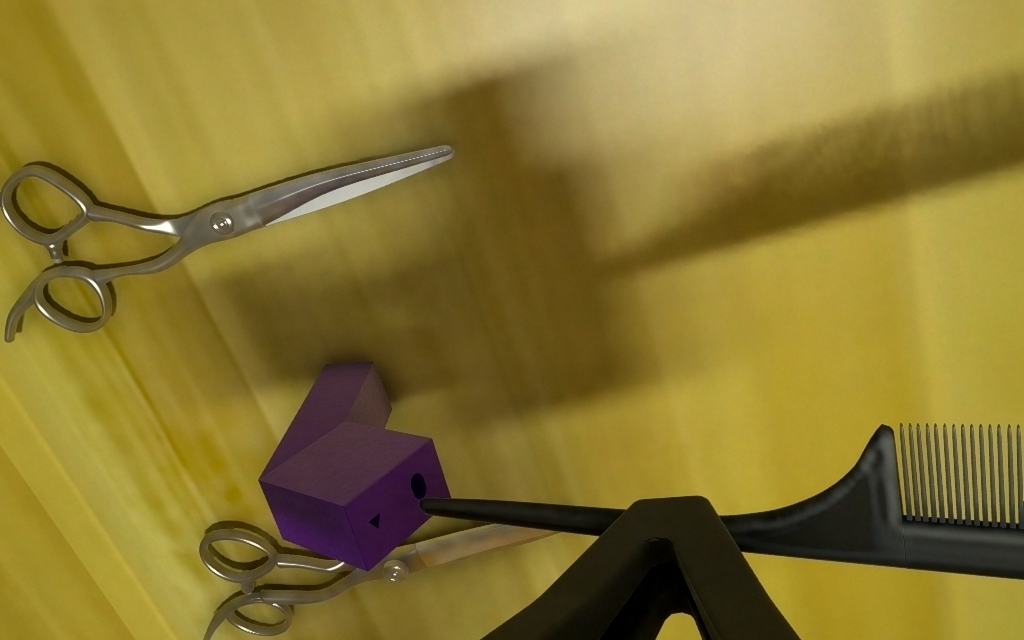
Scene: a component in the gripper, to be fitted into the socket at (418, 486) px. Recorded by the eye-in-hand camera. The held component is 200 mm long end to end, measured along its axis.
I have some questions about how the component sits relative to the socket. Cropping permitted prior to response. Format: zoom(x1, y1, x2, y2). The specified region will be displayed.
zoom(200, 300, 540, 640)
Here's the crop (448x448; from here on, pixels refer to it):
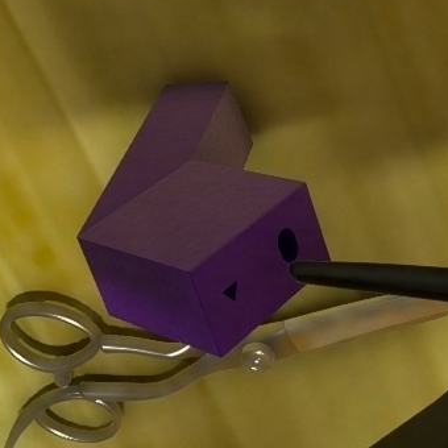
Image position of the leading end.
[290, 271]
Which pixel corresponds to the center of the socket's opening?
[288, 245]
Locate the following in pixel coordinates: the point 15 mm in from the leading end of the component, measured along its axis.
[362, 277]
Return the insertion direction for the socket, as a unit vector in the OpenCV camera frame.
[-0.76, -0.04, 0.65]
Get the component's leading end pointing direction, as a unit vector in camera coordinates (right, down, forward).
[-0.86, 0.05, 0.51]
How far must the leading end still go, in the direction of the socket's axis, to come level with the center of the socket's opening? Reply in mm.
20 mm
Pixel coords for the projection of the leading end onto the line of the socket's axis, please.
[360, 263]
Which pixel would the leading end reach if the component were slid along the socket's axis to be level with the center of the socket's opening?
[218, 251]
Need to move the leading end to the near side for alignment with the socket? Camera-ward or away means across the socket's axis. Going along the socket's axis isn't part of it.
no
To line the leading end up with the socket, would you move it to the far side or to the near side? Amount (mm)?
far side, 17 mm
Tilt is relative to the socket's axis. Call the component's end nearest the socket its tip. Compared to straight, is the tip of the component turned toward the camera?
Yes
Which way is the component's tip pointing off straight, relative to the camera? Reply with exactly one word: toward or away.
toward
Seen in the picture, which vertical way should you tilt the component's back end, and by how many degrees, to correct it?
Down, 8°
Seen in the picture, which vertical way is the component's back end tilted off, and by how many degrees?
Up, 8°
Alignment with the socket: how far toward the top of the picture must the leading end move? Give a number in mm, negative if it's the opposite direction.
+4
